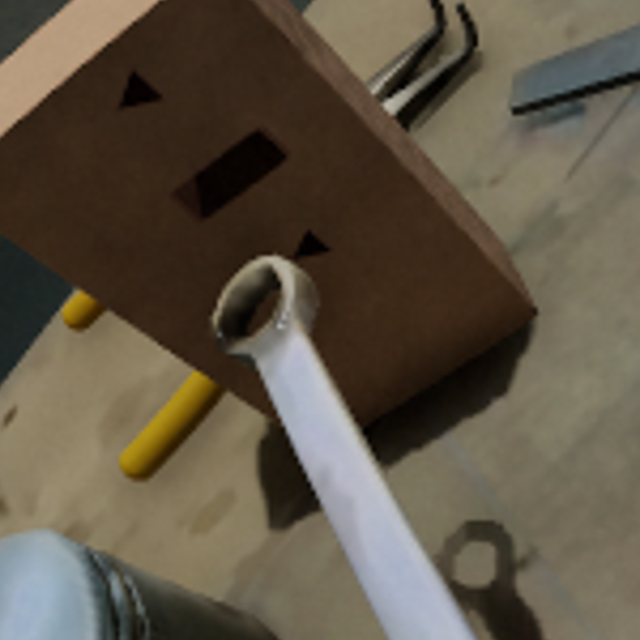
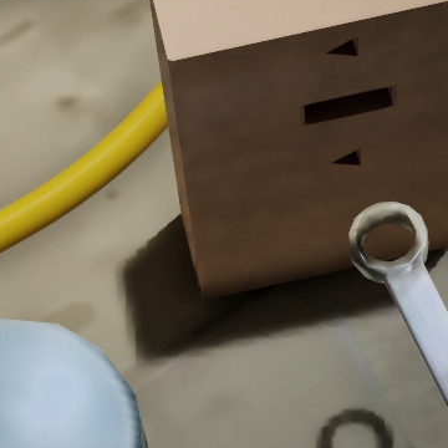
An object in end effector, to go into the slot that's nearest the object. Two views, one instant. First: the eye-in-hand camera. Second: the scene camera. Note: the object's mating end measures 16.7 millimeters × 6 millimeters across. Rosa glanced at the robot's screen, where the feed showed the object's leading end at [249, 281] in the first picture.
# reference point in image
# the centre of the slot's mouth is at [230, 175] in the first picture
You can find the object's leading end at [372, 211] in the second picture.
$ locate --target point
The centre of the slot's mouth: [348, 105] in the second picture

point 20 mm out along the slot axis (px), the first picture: [247, 251]
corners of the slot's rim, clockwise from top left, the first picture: [172, 193], [258, 128], [289, 157], [204, 220]
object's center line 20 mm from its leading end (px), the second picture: [412, 287]
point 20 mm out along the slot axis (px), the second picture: [370, 185]
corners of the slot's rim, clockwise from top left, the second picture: [303, 105], [392, 86], [392, 106], [305, 125]
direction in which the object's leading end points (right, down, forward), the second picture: [-0.35, -0.79, 0.51]
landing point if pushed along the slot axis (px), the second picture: [343, 107]
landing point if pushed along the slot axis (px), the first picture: [226, 179]
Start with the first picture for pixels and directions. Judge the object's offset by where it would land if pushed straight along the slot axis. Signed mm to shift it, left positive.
-1 mm
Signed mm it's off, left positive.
1 mm
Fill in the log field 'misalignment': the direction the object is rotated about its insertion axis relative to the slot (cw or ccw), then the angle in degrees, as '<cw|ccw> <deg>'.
ccw 4
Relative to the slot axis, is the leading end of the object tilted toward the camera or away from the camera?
away
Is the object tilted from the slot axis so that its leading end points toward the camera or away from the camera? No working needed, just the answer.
away
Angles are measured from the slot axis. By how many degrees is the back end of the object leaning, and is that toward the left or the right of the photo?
8°, toward the right.
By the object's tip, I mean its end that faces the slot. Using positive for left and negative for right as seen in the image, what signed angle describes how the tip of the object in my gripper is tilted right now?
8°
